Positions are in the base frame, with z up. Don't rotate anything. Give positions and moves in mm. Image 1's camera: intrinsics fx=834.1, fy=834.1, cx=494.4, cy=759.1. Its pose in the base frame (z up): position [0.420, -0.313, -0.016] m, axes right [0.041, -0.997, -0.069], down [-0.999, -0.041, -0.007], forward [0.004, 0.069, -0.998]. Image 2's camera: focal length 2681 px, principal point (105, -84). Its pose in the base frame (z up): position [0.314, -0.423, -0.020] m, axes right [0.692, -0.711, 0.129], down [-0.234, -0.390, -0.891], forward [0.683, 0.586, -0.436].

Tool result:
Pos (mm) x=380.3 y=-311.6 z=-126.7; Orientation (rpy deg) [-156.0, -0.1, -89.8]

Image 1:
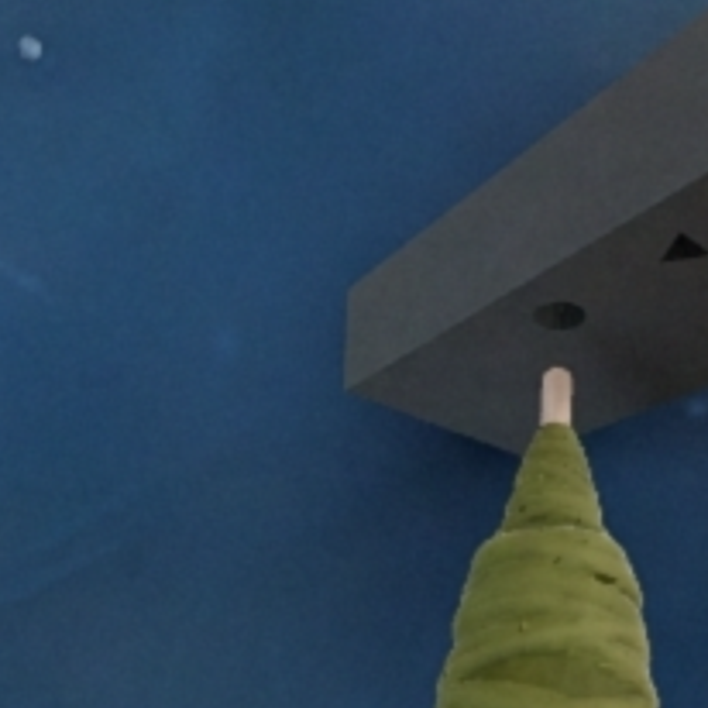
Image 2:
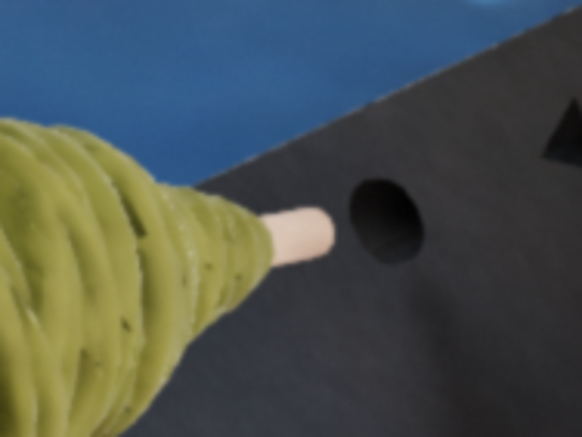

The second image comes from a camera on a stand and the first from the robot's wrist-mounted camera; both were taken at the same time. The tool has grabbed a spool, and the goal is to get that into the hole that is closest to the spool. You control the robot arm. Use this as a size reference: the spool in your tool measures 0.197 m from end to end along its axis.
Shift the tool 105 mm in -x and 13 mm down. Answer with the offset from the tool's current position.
x=-105.0 y=0.0 z=-13.0
